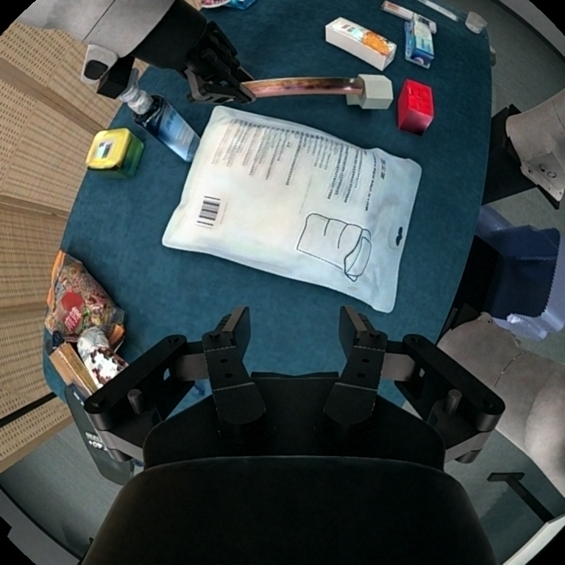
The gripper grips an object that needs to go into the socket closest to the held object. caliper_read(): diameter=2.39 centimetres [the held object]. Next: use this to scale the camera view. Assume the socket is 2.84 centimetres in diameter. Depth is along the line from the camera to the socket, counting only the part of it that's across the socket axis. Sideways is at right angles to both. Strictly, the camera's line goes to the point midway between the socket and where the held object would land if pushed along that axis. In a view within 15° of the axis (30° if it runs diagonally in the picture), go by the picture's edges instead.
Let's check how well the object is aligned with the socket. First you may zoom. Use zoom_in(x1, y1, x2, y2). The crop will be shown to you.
zoom_in(280, 30, 380, 130)
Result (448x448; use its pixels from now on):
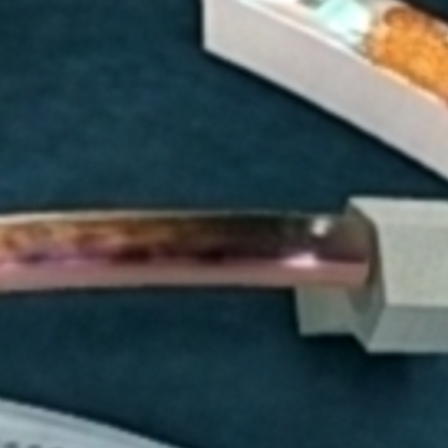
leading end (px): (360, 253)
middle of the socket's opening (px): (358, 273)
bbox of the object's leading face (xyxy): [349, 217, 371, 288]
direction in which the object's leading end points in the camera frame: [1.00, -0.07, -0.03]
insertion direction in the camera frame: [0.99, -0.14, -0.04]
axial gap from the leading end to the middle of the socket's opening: 0.21 cm
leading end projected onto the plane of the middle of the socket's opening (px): (366, 253)
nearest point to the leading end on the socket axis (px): (352, 273)
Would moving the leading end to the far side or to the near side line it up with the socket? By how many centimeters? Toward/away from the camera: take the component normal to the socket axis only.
Hard to tell from this view: probably between 0.00 cm and 1.40 cm to the far side. A closer look or another angle would help.
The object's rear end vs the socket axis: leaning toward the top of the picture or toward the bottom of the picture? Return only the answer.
up
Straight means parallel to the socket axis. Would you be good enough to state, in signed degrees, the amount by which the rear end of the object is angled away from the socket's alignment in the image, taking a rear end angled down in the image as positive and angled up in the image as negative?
-3°
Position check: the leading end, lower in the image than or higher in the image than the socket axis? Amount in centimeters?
0.69 cm higher
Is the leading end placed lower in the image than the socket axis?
no
